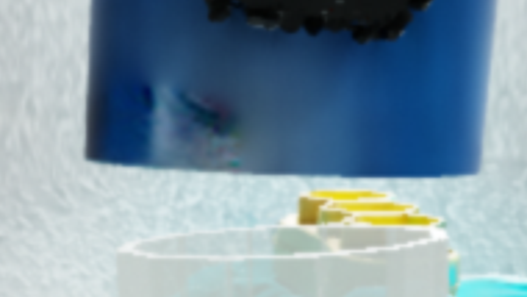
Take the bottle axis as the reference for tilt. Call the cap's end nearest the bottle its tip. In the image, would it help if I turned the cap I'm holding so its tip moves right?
Yes

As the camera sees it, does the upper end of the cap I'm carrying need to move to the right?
No
